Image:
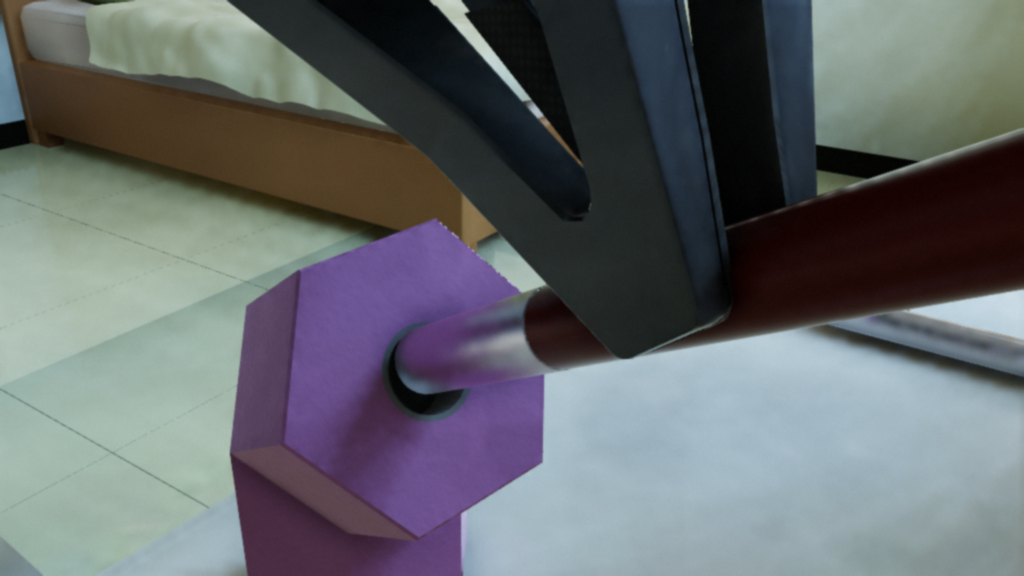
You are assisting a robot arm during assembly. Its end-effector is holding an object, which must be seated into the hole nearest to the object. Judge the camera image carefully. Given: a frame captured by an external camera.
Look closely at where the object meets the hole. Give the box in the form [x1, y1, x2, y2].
[330, 210, 570, 450]
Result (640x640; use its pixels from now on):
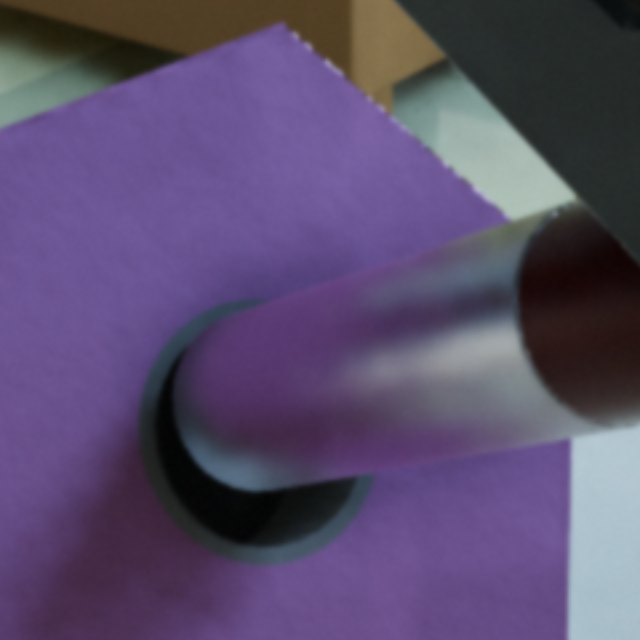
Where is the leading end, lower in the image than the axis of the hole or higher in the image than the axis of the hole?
higher
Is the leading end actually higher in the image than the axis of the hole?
yes
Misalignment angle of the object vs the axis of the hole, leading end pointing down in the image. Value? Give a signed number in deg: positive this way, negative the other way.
-1
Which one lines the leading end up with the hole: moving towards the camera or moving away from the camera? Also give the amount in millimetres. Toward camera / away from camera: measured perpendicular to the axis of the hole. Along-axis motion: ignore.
away, 0.3 mm
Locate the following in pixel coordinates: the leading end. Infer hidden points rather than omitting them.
(251, 402)
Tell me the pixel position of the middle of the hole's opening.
(262, 430)
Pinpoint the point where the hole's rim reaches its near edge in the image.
(159, 460)
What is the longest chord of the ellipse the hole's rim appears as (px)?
232 px
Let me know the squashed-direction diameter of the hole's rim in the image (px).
207 px
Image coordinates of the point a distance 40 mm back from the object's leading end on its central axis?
(598, 314)
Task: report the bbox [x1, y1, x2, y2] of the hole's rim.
[156, 316, 363, 546]
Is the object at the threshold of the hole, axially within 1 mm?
yes
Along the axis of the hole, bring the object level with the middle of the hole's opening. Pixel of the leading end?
(250, 402)
